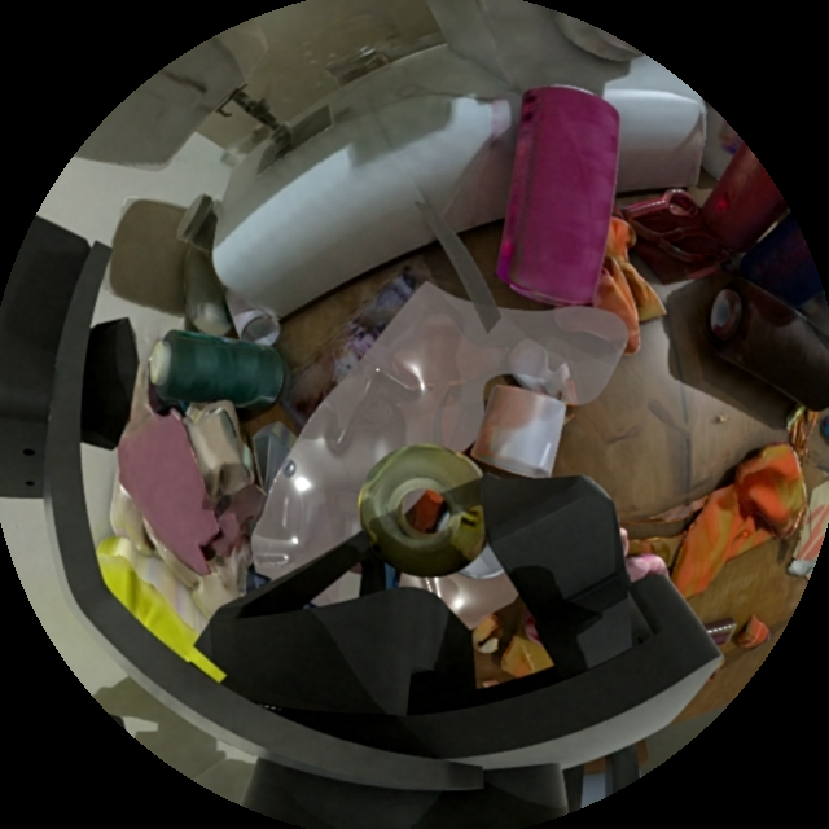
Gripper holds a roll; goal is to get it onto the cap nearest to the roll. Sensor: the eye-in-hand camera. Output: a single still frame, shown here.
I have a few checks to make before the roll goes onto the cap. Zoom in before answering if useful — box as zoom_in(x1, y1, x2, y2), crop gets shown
zoom_in(270, 340, 580, 650)
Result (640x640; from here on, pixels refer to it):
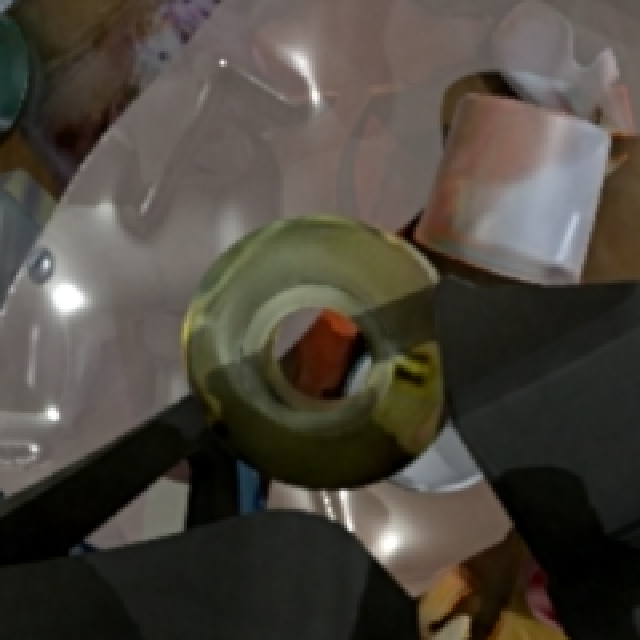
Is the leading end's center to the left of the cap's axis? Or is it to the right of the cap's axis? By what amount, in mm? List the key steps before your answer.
Leading end at [325, 351], cap at [426, 417]
Gap along the axis ≈ 20.0 mm
Pushed straight on, it lands at [353, 328]
Its miss has a component of 76.4 px to the left
Scale that way ≈ 4.04 px/mm
Offset = 76.4 / 4.04 = 18.9 mm
=> Left, 18.9 mm
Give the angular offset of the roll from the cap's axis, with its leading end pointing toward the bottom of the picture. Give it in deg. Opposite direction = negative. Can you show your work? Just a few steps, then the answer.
Leading end at [325, 351]
10 mm back along its center line: [314, 362]
If it were straight, that would be at [308, 365]
The difference has a component of 3.7 px toward the top of the picture
At about 4.75 px/mm, that's 3.7 / 4.75 = 0.8 mm
Its back end leans asin(0.8 / 10) = 5° that way, so its leading end points toward the bottom of the picture
=> +5
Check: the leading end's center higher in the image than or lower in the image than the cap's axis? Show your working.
Leading end at [325, 351], cap at [426, 417]
Gap along the axis ≈ 20.0 mm
Pushed straight on, it lands at [353, 328]
Its miss has a component of 82.3 px toward the top of the picture
Scale that way ≈ 3.85 px/mm
Offset = 82.3 / 3.85 = 21.4 mm
=> Higher
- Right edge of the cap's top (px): [517, 423]
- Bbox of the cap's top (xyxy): [340, 333, 516, 492]
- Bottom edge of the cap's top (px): [421, 494]
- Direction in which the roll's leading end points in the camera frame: [0.27, 0.10, 0.96]
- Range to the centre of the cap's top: 15.2 cm
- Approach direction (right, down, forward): [0.38, 0.02, 0.93]
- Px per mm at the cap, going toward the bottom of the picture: 3.7
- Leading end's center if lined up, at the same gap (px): [408, 452]
